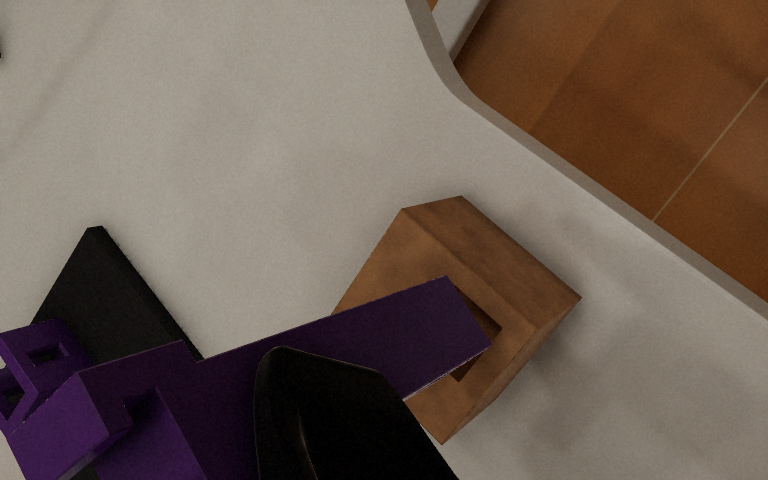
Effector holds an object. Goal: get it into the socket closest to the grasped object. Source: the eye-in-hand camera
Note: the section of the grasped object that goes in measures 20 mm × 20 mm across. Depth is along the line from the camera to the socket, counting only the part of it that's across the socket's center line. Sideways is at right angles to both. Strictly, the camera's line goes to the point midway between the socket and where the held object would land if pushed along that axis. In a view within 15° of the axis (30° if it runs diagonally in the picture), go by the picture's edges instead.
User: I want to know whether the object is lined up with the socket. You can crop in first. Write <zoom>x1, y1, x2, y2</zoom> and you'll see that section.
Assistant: <zoom>290, 160, 610, 480</zoom>
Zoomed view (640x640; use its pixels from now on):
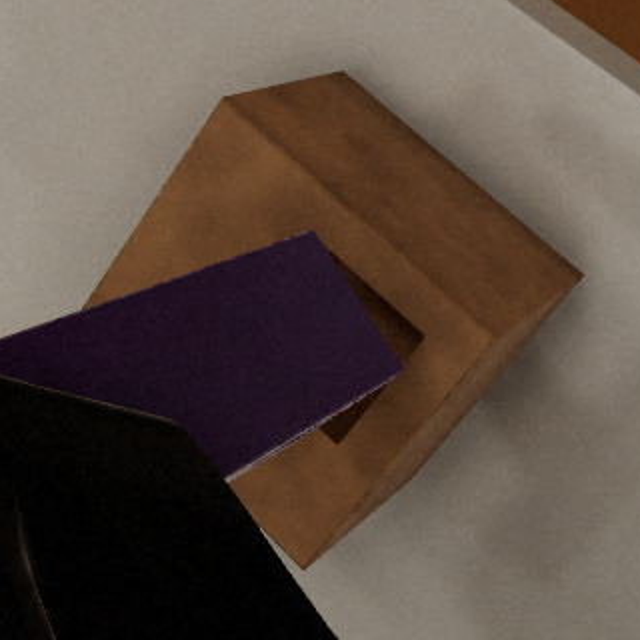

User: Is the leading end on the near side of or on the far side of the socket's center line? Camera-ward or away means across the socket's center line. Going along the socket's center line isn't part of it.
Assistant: Near side

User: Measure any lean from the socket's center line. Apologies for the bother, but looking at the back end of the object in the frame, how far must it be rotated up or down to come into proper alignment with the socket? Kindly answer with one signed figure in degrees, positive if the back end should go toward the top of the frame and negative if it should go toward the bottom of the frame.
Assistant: -2°

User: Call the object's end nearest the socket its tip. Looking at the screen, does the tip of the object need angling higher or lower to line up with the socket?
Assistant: Higher

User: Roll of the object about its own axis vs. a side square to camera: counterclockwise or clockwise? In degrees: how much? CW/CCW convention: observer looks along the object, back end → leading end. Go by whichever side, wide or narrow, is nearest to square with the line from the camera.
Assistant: 8 degrees counterclockwise

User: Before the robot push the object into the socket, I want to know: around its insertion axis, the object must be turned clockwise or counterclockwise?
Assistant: Counterclockwise

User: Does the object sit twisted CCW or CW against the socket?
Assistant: It sits twisted 16° CW.

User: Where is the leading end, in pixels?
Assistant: (305, 337)

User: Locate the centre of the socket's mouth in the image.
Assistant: (322, 338)

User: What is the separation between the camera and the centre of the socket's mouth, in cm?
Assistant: 21.0 cm

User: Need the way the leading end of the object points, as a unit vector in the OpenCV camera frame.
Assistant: [0.51, -0.11, 0.85]

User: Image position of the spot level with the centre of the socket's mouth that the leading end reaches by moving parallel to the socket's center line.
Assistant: (360, 306)

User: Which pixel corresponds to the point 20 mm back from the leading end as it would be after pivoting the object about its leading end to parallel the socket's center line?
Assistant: (227, 379)
